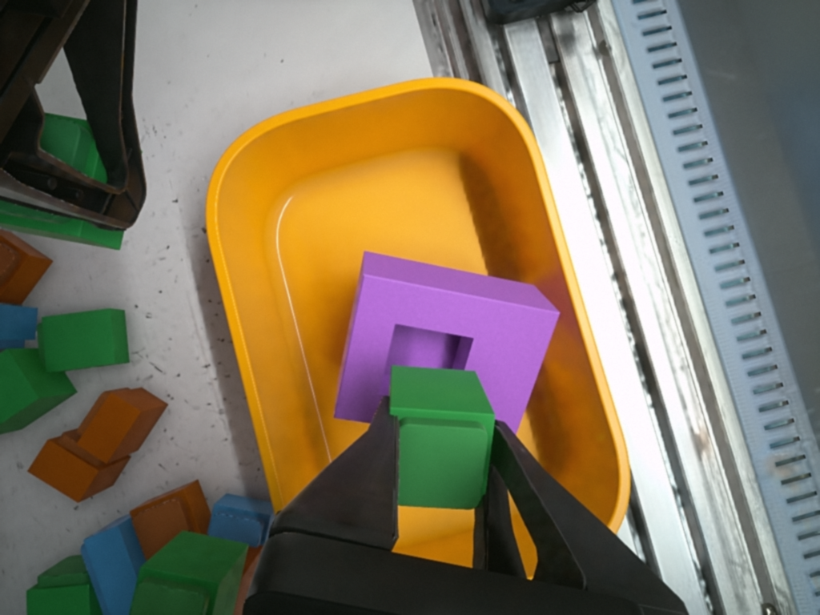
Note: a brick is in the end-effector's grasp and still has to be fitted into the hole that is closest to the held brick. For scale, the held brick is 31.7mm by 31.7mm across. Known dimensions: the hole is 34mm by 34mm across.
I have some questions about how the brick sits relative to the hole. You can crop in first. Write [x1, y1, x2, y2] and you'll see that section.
[270, 280, 580, 590]
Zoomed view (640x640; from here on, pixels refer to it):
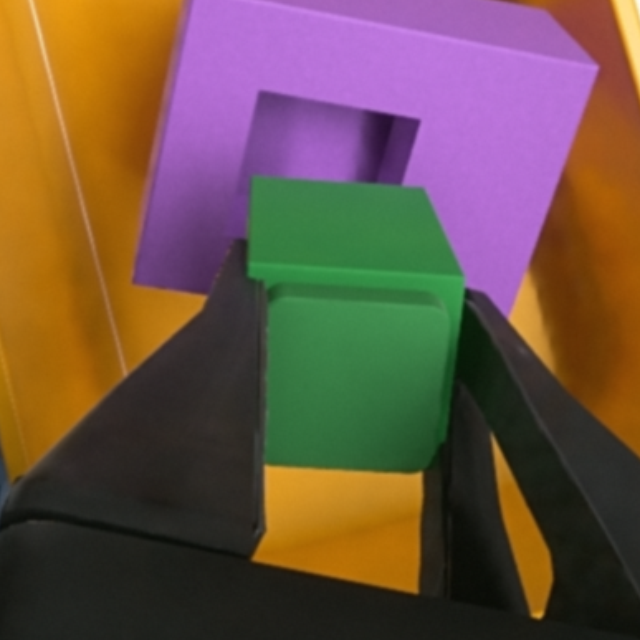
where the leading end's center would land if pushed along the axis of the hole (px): (316, 191)
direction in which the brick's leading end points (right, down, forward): [-0.03, -0.22, 0.98]
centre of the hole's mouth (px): (321, 178)
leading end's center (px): (330, 262)
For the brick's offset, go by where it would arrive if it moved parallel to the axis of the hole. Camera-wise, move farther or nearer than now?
Nearer
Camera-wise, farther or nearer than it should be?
Farther
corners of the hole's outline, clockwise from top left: (258, 89), (421, 119), (379, 260), (224, 235)
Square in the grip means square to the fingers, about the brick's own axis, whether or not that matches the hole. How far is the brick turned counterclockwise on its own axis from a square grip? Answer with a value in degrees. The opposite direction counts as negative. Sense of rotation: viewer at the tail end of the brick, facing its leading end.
9.4
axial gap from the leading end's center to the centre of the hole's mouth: 0.0268 m
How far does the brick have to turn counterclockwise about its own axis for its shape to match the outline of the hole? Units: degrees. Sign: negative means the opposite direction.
-7.9
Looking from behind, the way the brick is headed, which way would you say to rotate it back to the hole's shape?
Clockwise.
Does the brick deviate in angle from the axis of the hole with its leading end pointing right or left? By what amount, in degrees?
right, 1.0°
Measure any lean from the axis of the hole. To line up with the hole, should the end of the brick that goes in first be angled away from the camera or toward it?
toward
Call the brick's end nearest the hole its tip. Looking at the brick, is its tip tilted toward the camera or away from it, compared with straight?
away
